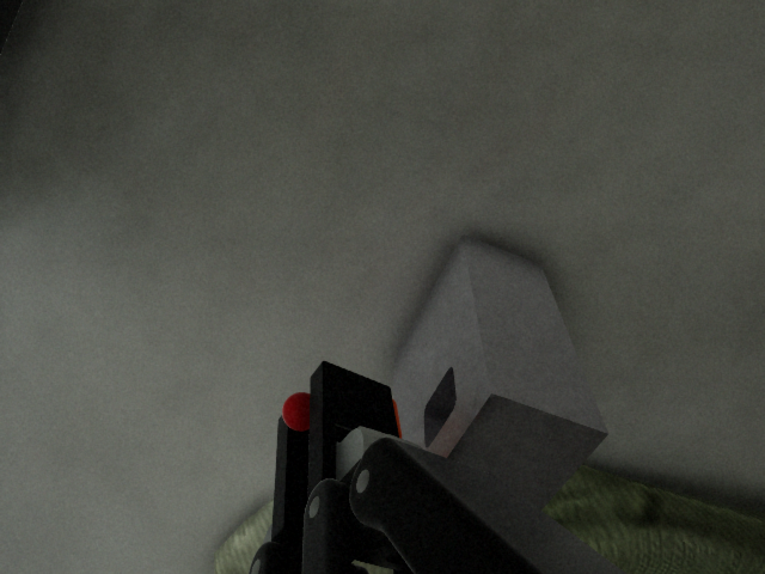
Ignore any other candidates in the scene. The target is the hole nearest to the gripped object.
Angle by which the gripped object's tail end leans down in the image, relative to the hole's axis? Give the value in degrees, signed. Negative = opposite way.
-1
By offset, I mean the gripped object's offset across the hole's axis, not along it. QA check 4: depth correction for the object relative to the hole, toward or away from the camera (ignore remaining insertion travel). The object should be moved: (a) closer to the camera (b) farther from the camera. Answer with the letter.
a
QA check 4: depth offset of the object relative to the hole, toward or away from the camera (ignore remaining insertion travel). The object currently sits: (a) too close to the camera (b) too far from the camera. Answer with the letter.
b
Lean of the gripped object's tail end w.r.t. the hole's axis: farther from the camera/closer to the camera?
Closer
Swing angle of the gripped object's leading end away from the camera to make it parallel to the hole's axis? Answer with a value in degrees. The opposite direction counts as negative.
-14
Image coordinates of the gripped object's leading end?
(384, 439)
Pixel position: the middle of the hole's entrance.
(439, 407)
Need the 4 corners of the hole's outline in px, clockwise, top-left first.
(452, 362), (457, 404), (425, 452), (423, 409)
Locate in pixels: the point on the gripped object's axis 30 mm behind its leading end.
(287, 406)
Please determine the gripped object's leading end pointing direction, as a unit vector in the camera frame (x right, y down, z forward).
[0.84, 0.38, 0.39]
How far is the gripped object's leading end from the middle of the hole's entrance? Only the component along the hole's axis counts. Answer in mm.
11.7 mm
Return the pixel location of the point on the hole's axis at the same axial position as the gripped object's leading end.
(400, 394)
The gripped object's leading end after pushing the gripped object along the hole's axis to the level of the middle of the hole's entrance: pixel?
(423, 451)
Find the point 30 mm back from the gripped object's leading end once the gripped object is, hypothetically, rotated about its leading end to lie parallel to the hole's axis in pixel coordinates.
(281, 406)
